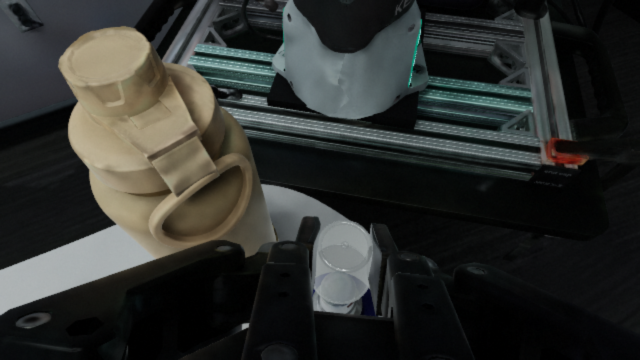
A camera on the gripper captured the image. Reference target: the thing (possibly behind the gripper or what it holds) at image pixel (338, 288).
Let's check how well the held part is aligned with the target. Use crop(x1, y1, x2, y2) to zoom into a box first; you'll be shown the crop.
crop(270, 210, 390, 330)
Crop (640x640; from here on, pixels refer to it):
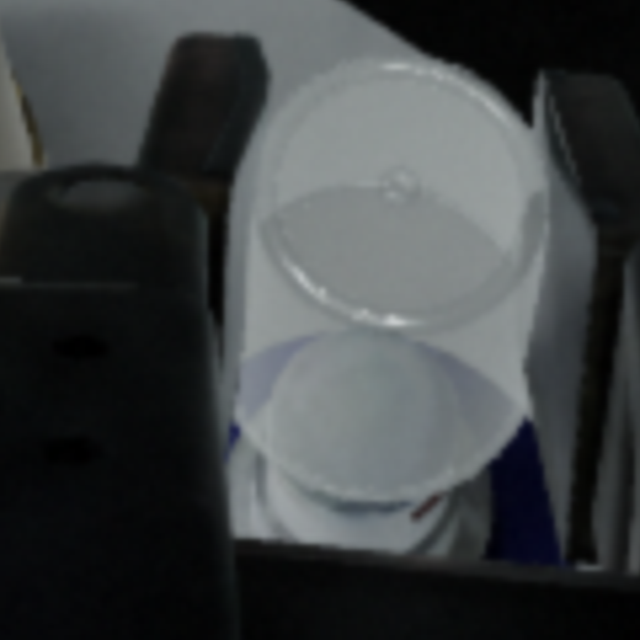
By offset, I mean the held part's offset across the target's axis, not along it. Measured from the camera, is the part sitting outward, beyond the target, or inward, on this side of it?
Outward
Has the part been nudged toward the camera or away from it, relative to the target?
Away from it
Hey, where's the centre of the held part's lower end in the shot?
[375, 335]
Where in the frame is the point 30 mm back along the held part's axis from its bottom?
[397, 202]
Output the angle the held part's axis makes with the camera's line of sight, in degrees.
18 deg
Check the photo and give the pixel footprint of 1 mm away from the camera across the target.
11.0
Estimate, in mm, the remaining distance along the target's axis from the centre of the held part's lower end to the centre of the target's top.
18.3 mm
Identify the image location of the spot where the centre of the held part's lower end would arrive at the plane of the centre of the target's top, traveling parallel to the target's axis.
[368, 398]
